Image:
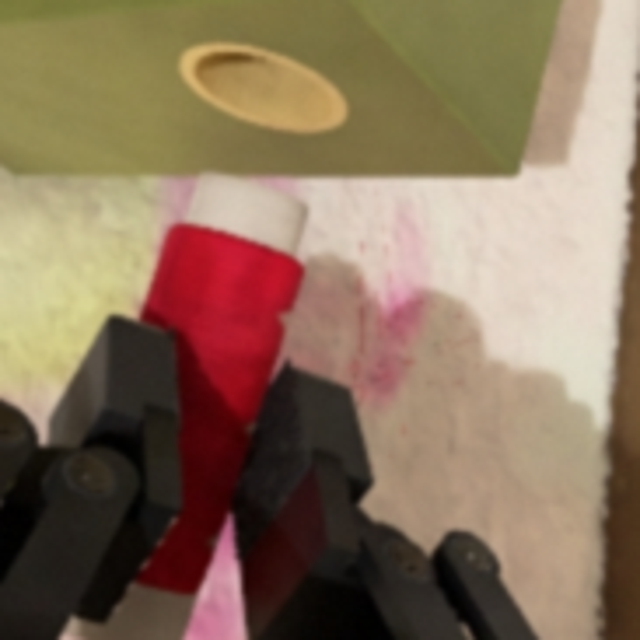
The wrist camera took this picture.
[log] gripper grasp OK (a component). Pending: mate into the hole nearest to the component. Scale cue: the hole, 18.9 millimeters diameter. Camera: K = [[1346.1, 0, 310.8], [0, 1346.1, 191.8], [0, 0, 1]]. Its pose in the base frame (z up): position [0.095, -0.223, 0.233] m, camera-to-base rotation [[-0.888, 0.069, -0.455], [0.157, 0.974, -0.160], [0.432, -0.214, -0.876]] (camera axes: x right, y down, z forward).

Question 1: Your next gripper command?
Swing the component's back end 11.3° closer to the camera, pivoting on its leading end. Shift the component 3.1 mm left and 0.9 mm closer to the camera. Then slide it straight in.
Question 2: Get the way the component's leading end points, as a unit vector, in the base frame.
[-0.40, -0.90, 0.18]
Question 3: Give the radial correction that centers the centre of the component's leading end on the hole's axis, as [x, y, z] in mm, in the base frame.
[2.9, -1.5, 0.0]
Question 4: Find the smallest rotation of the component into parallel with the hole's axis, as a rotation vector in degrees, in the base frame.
[9, -5, -4]
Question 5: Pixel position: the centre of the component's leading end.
(255, 191)
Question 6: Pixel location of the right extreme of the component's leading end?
(309, 208)
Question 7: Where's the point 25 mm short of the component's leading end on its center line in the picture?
(194, 380)
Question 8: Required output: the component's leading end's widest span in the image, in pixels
114
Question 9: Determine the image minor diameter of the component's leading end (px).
17
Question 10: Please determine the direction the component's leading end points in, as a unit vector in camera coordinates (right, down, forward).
[0.29, -0.94, 0.16]
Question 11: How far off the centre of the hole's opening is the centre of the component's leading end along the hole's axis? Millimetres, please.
13.3 mm
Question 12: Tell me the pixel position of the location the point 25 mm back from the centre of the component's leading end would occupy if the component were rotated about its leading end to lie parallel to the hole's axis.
(195, 376)
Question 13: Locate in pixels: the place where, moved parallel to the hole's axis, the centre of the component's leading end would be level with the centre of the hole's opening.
(284, 100)
